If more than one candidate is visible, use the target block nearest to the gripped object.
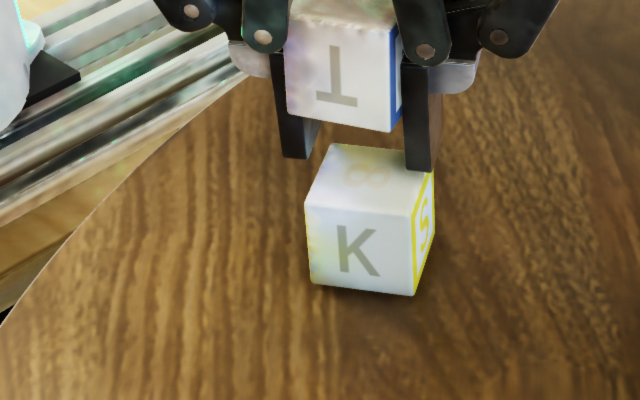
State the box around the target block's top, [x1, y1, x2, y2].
[302, 140, 434, 215]
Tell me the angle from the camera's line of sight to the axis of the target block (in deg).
54
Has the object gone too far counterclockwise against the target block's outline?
No
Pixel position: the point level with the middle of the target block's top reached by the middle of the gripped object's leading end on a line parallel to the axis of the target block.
x=361, y=153
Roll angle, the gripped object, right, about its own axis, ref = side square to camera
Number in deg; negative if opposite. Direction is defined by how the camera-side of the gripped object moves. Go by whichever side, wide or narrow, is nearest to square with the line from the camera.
-22
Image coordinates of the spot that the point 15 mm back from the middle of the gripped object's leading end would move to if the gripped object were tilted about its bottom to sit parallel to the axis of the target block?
x=355, y=47
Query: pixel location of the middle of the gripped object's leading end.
x=358, y=95
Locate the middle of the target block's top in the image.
x=369, y=176
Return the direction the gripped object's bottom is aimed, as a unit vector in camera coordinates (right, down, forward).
[0.04, 0.80, 0.60]
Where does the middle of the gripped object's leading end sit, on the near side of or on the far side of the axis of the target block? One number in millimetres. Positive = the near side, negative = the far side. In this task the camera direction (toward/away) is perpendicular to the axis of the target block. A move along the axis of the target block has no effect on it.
-11.3
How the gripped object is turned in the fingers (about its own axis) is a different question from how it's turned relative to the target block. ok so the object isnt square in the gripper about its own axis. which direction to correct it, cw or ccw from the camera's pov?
ccw
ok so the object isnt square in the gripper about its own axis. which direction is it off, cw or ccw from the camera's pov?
cw
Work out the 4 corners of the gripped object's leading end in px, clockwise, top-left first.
x=328, y=58, x=428, y=77, x=390, y=135, x=285, y=115
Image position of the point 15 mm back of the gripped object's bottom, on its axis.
x=356, y=48
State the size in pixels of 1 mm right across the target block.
3.7
